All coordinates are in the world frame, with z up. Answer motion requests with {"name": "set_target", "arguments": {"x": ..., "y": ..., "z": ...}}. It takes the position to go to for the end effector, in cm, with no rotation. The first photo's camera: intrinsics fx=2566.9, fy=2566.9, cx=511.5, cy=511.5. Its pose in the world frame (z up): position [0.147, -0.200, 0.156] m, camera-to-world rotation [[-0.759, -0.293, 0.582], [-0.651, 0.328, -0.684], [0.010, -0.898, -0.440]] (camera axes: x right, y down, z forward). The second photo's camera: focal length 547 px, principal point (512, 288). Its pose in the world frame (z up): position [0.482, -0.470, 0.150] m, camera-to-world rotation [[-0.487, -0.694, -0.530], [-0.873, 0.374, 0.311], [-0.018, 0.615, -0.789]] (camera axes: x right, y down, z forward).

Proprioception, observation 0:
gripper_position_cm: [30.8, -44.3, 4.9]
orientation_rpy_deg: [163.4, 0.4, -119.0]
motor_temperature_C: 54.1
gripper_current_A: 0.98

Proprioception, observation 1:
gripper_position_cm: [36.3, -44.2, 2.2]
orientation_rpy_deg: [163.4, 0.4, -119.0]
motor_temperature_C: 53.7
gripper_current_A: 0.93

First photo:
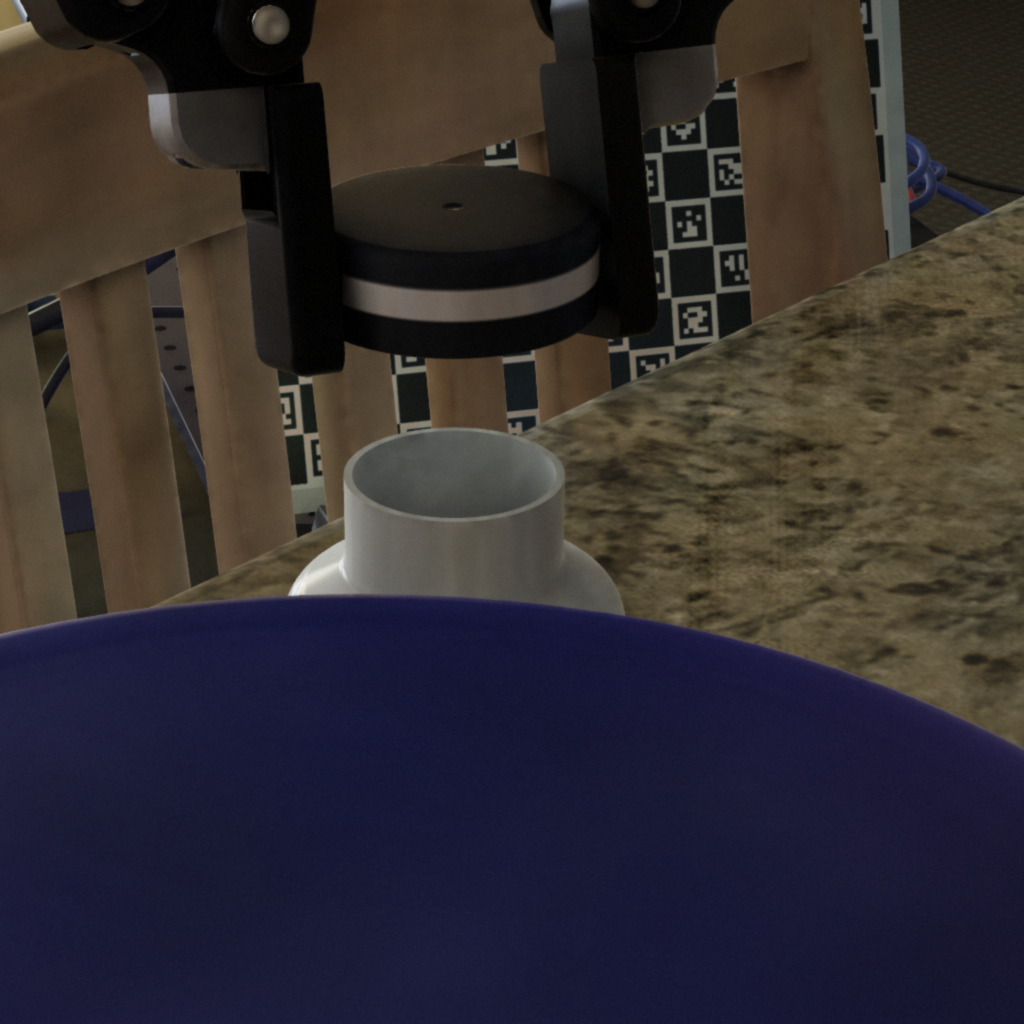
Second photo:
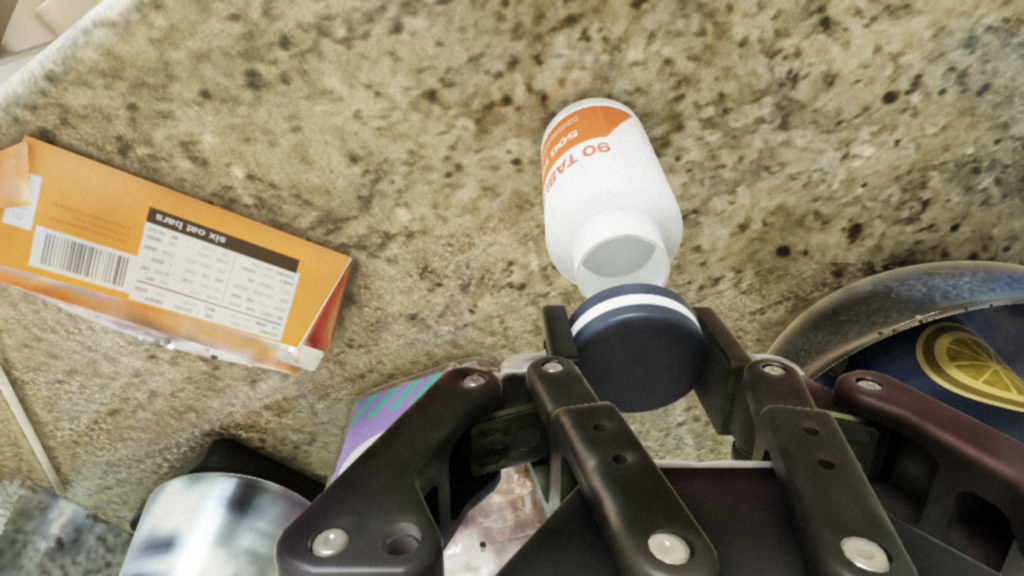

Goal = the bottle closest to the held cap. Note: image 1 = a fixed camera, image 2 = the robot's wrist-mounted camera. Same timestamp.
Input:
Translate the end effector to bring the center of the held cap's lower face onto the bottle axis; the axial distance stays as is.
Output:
{"name": "set_target", "arguments": {"x": 36.5, "y": -44.5, "z": 2.2}}
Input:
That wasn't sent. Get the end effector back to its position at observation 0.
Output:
{"name": "set_target", "arguments": {"x": 30.8, "y": -44.3, "z": 4.9}}
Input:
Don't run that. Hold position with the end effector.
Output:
{"name": "set_target", "arguments": {"x": 36.3, "y": -44.2, "z": 2.2}}
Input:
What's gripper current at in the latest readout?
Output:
0.93 A
